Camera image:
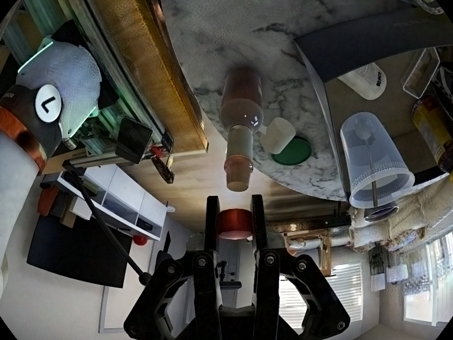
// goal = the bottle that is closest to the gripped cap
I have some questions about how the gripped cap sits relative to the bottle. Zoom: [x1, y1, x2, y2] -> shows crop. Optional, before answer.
[180, 140, 310, 270]
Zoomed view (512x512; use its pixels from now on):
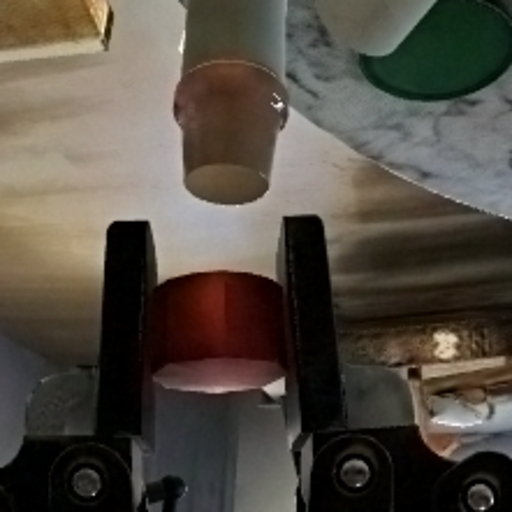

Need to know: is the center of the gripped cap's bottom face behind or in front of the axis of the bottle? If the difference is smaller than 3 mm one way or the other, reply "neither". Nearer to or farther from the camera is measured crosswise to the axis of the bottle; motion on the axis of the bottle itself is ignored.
In front

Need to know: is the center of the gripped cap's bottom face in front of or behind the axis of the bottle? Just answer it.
In front

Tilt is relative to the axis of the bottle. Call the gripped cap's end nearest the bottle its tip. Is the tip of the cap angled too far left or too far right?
Too far left

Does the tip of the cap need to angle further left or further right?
Further right

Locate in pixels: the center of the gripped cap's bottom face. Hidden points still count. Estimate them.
(217, 297)

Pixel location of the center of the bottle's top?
(226, 186)

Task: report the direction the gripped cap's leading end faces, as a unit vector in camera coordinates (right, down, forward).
[0.00, -0.82, 0.58]

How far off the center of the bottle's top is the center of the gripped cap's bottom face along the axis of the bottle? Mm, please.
28.8 mm

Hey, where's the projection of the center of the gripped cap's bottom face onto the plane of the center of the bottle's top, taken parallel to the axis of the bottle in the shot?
(226, 159)
